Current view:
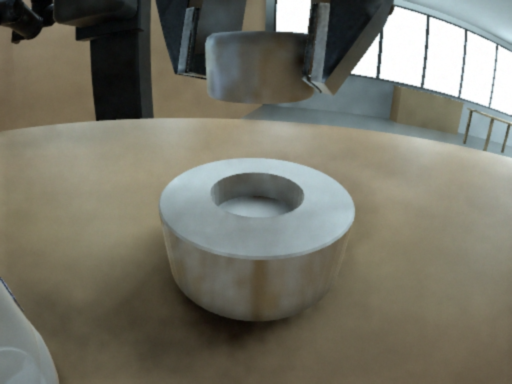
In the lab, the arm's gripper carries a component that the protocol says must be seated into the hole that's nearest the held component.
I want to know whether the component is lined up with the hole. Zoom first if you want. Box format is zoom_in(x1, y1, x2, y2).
zoom_in(160, 10, 430, 280)
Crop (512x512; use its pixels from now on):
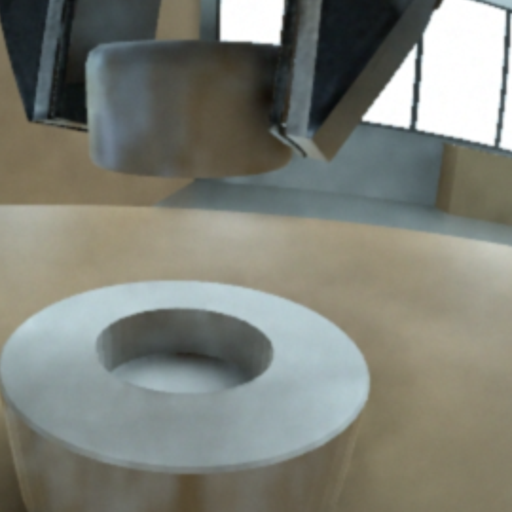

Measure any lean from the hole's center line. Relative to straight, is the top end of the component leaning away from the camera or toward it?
It leans 6 degrees toward the camera.

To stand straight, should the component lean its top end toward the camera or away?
away

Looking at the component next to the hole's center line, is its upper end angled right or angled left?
left

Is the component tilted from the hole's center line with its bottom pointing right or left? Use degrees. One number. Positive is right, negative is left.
2
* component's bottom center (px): (190, 154)
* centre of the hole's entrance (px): (184, 343)
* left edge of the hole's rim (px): (95, 340)
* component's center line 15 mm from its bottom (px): (190, 62)
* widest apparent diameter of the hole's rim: 179 px
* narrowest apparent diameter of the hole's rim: 85 px
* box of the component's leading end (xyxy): [89, 137, 292, 178]
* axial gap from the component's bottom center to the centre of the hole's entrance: 34.9 mm
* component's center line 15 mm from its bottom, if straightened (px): (194, 63)
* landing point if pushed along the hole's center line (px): (183, 345)
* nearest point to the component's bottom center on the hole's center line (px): (191, 153)
